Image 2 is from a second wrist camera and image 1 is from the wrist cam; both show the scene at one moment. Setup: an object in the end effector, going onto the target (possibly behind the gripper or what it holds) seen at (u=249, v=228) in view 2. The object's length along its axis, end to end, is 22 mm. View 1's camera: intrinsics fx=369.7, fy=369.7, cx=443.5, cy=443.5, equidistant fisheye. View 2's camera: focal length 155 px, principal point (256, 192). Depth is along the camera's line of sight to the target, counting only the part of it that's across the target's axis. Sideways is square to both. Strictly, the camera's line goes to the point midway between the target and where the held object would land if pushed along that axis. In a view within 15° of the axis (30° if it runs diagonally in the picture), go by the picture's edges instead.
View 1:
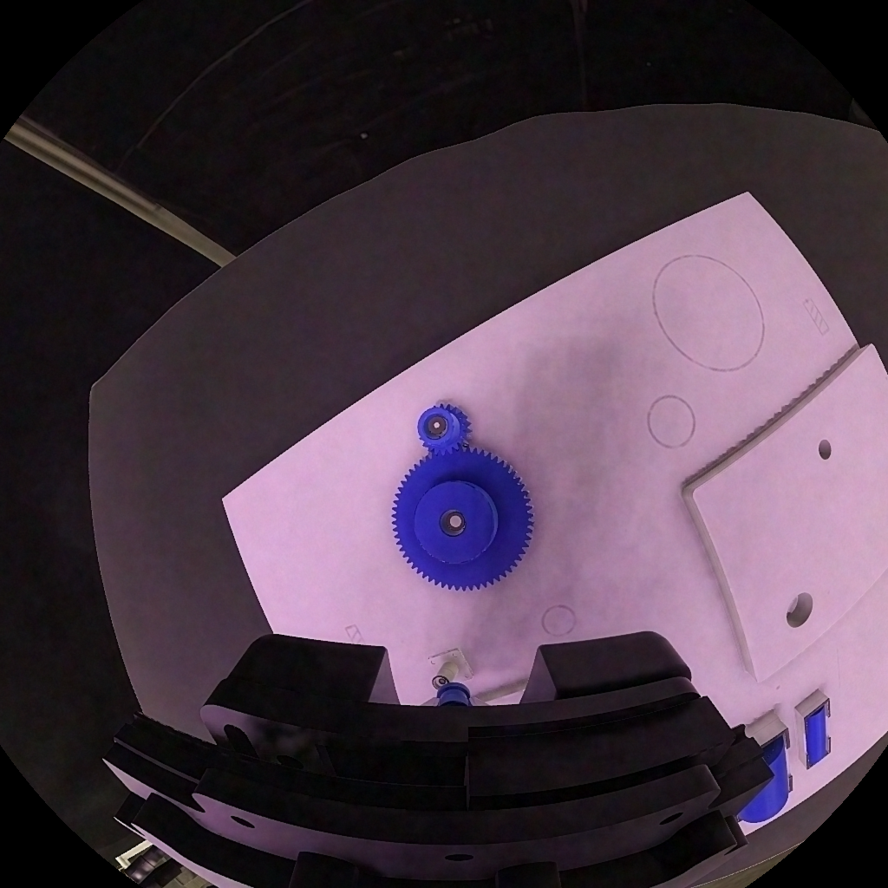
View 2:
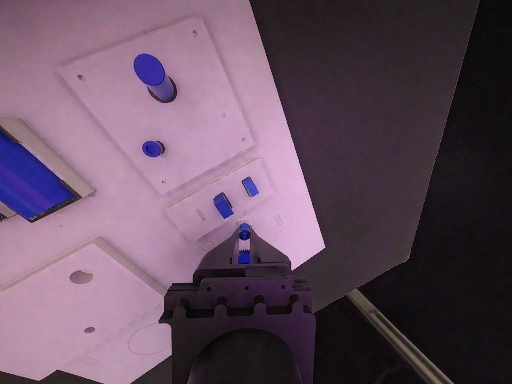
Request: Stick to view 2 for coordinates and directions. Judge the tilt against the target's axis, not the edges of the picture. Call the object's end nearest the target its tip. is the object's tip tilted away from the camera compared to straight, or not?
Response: yes

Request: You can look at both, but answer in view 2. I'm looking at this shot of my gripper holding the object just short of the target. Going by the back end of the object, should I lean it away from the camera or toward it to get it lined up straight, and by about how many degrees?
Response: Away from the camera, 7°

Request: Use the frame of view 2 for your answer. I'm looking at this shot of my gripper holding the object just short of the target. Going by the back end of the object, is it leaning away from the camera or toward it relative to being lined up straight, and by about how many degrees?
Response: Toward the camera, 7°

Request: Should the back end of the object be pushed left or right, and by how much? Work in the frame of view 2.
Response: Right, 14°

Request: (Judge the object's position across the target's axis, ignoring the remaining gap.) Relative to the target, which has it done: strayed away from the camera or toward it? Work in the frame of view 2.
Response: toward

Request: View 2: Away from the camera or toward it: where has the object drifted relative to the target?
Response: Toward it

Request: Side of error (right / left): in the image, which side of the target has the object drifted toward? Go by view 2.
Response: Left

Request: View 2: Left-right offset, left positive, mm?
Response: 5 mm
